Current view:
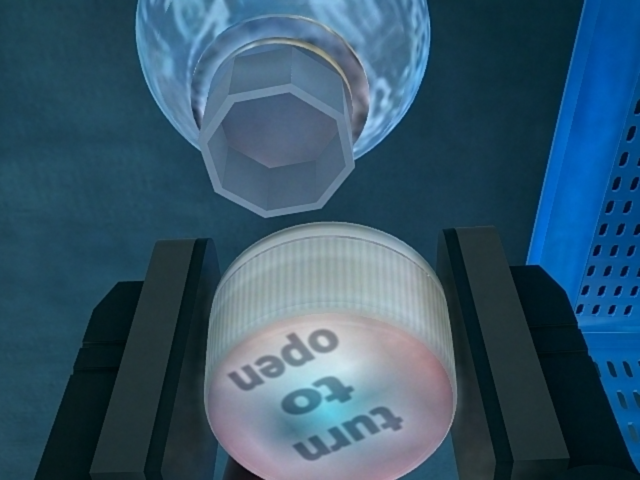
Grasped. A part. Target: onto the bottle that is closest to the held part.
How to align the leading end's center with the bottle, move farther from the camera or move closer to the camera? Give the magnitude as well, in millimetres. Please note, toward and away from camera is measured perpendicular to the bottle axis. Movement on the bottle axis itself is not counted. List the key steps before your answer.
Leading end at (329, 321), bottle at (277, 154)
Gap along the axis ≈ 33.4 mm
Pushed straight on, it lands at (325, 181)
Its miss has a component of 26.2 px farther from the camera
Scale that way ≈ 5.16 px/mm
Offset = 26.2 / 5.16 = 5.1 mm
Answer: 5.1 mm closer
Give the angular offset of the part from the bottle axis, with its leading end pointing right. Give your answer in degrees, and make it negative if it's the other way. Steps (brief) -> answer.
Leading end at (329, 321)
10 mm back along its center line: (330, 372)
If it were straight, that would be at (331, 378)
The difference has a component of 1.7 px left
At about 8.23 px/mm, that's 1.7 / 8.23 = 0.2 mm
Its tail end leans asin(0.2 / 10) = 1° that way, so its leading end points right
Answer: 1
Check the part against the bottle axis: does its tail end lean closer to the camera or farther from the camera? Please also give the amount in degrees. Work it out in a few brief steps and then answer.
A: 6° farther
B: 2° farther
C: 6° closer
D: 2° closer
If it were straight, the part would be seen about 44° from end-on
It's seen about 38° from end-on
Its tail end leans 44 - 38 = 6° closer to the camera, so its leading end points farther from the camera
Answer: C
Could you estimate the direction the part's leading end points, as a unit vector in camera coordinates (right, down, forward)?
[0.01, -0.53, 0.85]
